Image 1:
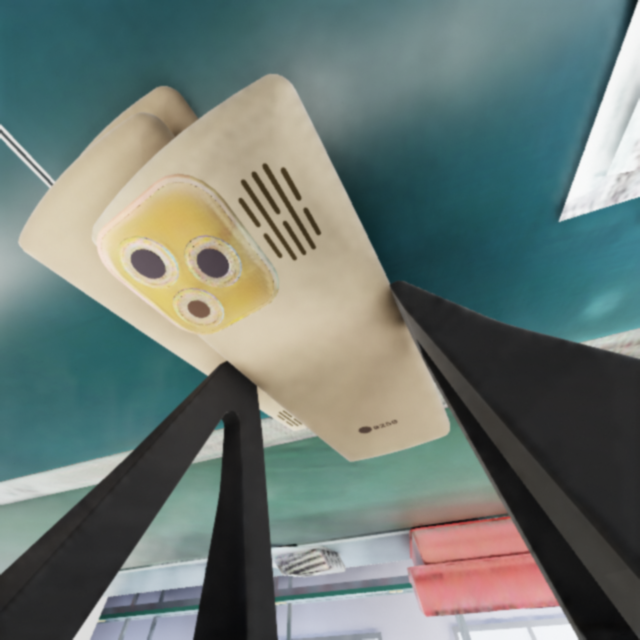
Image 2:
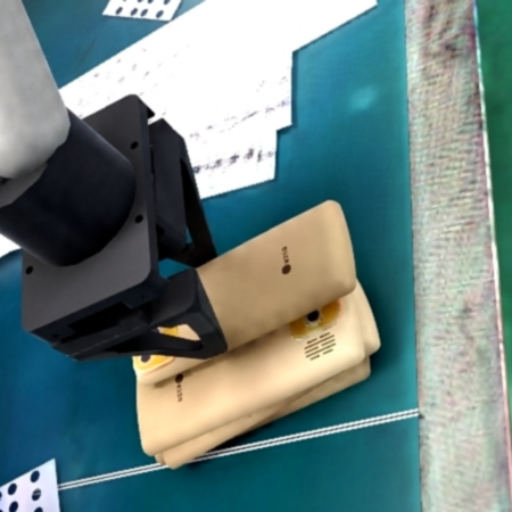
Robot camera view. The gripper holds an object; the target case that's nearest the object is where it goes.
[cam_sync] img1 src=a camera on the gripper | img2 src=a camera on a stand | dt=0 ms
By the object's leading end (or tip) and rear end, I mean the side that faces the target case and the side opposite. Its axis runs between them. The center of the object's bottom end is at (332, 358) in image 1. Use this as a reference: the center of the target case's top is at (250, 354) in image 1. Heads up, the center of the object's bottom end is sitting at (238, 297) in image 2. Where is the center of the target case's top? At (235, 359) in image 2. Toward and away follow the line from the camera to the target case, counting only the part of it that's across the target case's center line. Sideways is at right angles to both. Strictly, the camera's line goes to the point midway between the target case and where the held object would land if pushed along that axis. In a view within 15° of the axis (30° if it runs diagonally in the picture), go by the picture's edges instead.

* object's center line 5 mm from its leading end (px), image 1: (333, 369)
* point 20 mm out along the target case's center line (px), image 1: (239, 400)
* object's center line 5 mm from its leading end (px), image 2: (232, 294)
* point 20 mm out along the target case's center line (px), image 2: (212, 345)
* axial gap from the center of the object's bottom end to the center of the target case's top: 0.8 cm
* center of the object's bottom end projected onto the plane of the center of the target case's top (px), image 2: (247, 304)
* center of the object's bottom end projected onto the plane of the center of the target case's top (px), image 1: (330, 342)
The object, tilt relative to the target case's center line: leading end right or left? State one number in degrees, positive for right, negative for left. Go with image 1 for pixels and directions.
1.2
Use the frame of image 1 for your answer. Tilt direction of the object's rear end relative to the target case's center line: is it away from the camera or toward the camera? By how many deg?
1.2° toward
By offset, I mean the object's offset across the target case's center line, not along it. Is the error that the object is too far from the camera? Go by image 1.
No
